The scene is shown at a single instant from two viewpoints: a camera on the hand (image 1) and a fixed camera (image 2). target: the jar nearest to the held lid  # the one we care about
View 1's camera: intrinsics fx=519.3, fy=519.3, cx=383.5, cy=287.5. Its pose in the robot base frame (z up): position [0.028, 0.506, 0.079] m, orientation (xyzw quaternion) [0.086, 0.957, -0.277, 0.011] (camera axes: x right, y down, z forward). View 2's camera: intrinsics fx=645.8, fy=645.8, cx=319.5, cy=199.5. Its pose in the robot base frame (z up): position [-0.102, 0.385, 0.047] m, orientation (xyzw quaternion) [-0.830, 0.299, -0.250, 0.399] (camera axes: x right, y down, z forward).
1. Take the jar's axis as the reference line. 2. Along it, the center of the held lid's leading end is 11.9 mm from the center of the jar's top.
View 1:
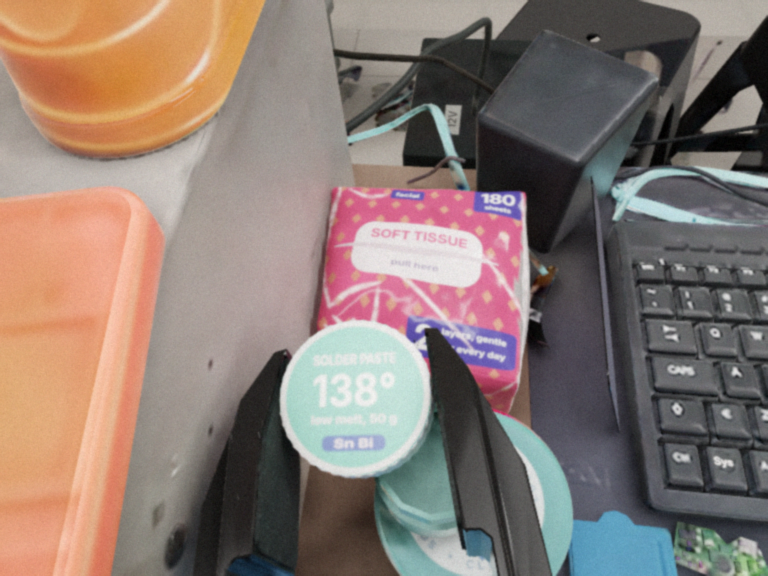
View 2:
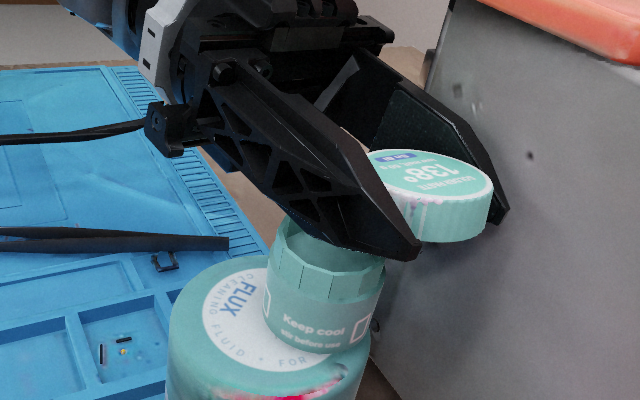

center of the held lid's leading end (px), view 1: (362, 401)
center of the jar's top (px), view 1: (434, 455)
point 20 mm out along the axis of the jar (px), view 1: (435, 433)
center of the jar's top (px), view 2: (333, 238)
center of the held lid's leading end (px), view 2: (416, 211)
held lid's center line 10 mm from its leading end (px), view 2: (422, 178)
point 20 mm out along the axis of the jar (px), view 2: (347, 179)
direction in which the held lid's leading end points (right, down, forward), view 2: [-0.11, 0.91, 0.39]
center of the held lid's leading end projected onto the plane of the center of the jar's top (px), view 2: (406, 244)
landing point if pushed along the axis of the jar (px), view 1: (367, 415)
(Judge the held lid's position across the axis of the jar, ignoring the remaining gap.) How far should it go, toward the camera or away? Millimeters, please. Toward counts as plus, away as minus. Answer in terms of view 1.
+13.4 mm
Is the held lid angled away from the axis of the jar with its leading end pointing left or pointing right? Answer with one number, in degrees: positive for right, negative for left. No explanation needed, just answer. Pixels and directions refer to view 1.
5
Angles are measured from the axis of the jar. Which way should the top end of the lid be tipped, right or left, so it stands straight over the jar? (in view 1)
It should be tipped right.
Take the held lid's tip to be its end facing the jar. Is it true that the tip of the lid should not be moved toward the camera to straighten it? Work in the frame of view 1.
No
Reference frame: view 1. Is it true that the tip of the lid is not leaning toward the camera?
Yes
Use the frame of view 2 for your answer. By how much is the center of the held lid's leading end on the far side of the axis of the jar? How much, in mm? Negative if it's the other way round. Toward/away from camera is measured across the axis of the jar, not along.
6.6
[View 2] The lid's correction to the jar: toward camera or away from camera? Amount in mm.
Toward camera, 6.6 mm.
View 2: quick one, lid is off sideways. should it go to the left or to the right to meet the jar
to the left
